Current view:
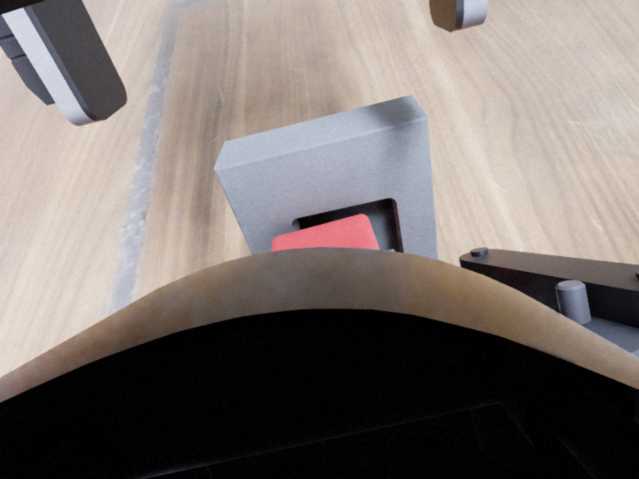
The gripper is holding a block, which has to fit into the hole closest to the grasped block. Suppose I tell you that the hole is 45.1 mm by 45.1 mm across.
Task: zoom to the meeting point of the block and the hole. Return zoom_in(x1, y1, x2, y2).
zoom_in(170, 70, 490, 390)
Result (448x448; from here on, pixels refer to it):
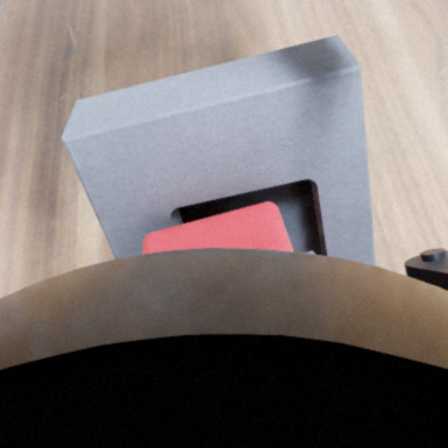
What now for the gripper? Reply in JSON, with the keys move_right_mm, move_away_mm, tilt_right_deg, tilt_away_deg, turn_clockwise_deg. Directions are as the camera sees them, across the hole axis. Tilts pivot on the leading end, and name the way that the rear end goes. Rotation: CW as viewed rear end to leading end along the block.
{"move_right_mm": 10.4, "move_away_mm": -2.1, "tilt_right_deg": -3, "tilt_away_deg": 1, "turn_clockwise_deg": 1}
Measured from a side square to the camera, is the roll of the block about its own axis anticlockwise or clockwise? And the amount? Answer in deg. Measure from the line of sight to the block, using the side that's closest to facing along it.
anticlockwise, 7°
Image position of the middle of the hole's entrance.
[254, 251]
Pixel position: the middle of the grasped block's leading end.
[223, 265]
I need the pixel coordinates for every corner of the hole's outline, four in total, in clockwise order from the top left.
[167, 210], [316, 177], [332, 288], [203, 313]
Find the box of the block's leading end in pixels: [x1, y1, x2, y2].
[142, 196, 296, 324]
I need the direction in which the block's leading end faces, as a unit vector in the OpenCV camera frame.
[-0.08, -0.57, 0.81]
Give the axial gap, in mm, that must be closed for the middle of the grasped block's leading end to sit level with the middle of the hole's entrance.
2.7 mm
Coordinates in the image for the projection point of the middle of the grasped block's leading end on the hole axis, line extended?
[255, 256]
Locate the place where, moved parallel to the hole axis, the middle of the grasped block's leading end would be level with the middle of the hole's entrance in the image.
[223, 260]
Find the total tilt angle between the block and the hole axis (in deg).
3°
